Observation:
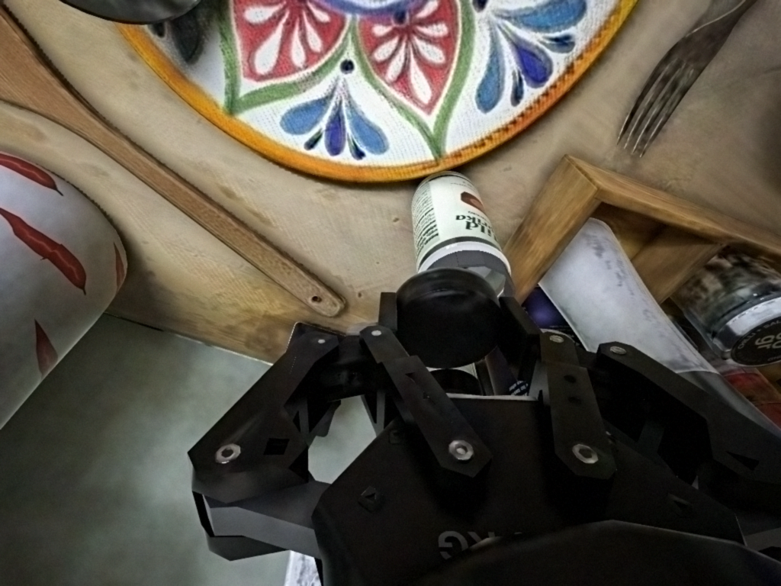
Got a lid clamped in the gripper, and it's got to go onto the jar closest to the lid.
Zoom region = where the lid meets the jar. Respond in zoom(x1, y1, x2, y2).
zoom(340, 210, 570, 440)
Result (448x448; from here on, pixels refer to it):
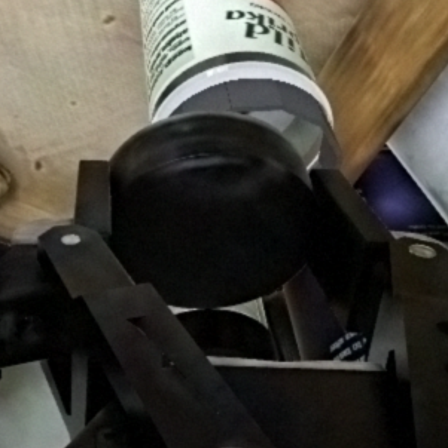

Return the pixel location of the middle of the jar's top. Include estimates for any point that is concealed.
(249, 178)

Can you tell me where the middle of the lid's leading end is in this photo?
(202, 194)

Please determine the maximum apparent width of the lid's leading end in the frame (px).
209

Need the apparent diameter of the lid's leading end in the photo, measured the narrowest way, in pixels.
154

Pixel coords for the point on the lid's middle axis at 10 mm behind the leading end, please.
(207, 222)

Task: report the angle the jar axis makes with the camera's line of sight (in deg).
43.7

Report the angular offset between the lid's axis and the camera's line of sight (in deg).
41.9

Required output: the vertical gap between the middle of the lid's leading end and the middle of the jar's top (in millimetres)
2

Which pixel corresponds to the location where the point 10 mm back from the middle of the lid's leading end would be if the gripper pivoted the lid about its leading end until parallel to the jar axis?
(207, 223)

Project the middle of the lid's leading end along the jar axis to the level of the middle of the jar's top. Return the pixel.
(201, 187)

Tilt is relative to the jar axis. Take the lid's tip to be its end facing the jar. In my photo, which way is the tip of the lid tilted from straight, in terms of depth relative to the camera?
Away from the camera

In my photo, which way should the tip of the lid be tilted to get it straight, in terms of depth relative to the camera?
Toward the camera

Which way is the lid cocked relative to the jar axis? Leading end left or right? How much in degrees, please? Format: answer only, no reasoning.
0.0°

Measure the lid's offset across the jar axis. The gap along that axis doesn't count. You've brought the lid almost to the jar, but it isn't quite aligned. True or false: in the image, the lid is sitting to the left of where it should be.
True

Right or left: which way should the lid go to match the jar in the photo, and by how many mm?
Right, 12 mm
